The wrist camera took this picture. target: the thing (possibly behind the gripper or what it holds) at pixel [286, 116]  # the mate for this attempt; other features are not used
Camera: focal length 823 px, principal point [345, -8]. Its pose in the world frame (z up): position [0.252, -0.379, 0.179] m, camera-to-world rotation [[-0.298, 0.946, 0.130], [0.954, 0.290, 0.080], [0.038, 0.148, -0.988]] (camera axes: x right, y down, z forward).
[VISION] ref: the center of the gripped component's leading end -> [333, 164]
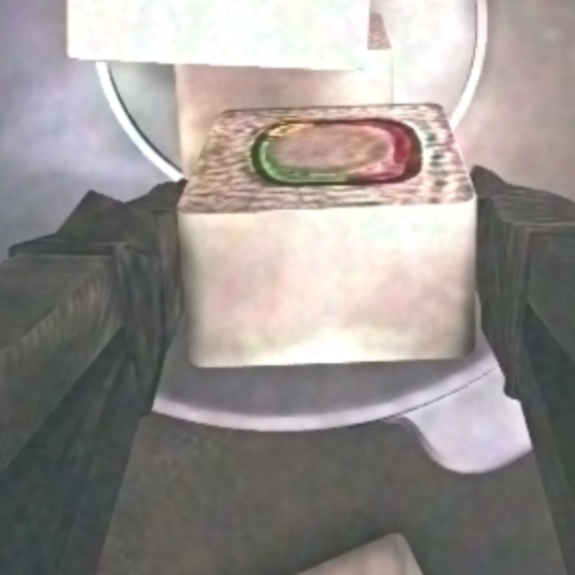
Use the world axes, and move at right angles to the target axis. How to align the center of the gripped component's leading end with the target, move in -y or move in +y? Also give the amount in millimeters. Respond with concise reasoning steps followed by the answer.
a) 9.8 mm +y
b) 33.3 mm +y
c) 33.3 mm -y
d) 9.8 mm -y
Move right ≈ -8.0 mm, along [-0.28, 0.96, 0.00]
Move away from the camera ≈ -7.6 mm, along [0.96, 0.28, 0.00]
y: -8.0 × 0.96 + -7.6 × 0.28 = -9.8 mm
So: d

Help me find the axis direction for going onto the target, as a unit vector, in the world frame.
[0.00, 0.00, -1.00]

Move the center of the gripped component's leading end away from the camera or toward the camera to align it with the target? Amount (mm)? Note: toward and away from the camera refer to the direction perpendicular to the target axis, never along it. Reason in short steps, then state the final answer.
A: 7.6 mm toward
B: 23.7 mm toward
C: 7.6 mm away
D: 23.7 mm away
Leading end at [333, 164], target at [286, 116]
Gap along the axis ≈ 2.3 mm
Pushed straight on, it lands at [332, 159]
Its miss has a component of 43.0 px away from the camera
Scale that way ≈ 5.64 px/mm
Offset = 43.0 / 5.64 = 7.6 mm
So: A

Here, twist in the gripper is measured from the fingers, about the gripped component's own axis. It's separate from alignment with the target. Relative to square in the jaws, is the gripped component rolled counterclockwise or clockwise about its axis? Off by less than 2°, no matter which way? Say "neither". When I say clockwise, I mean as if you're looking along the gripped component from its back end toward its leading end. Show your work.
Across its leading end, its midline runs from [224, 167] to [441, 160]
Square in the fingers, that would run from [224, 165] to [441, 162]
So it's rolled about 1° counterclockwise
So: neither

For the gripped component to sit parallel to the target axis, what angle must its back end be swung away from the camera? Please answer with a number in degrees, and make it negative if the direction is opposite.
-4

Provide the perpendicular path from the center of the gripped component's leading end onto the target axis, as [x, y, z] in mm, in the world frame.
[-5.1, -9.8, 0.0]

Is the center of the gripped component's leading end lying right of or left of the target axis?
Right

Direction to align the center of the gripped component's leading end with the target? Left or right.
Left

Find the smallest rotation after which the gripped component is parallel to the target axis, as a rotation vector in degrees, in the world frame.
[0, -4, 0]

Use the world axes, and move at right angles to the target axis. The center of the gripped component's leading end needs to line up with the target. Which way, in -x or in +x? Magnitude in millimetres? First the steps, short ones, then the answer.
Move right ≈ -8.0 mm, along [-0.28, 0.96, 0.00]
Move away from the camera ≈ -7.6 mm, along [0.96, 0.28, 0.00]
x: -8.0 × -0.28 + -7.6 × 0.96 = -5.1 mm
So: -x, 5.1 mm

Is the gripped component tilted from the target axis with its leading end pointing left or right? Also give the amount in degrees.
Right, 1°

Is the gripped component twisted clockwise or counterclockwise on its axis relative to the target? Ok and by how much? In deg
Clockwise, 1°

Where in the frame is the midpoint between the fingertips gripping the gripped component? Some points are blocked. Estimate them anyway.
[331, 202]

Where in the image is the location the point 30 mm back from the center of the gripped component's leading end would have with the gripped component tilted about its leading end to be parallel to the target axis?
[338, 244]

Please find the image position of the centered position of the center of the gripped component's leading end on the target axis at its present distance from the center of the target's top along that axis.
[286, 120]

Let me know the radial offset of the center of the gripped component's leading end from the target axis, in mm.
11.0 mm
